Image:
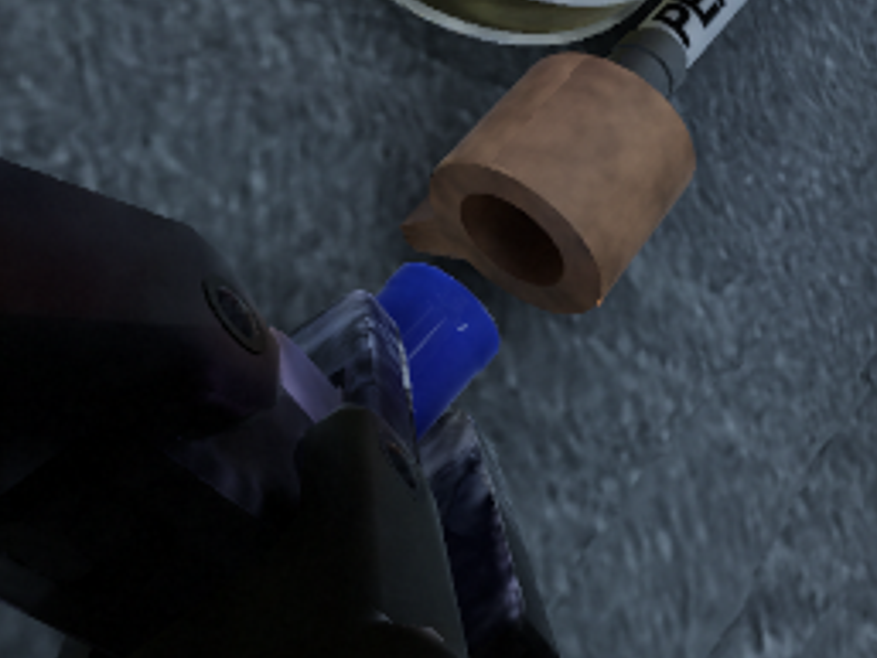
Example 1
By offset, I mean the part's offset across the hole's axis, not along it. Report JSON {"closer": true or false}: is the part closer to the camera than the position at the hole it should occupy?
{"closer": true}
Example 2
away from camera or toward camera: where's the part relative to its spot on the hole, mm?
toward camera, 2 mm
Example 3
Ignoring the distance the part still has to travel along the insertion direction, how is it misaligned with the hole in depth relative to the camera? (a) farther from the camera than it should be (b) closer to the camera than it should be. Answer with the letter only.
b
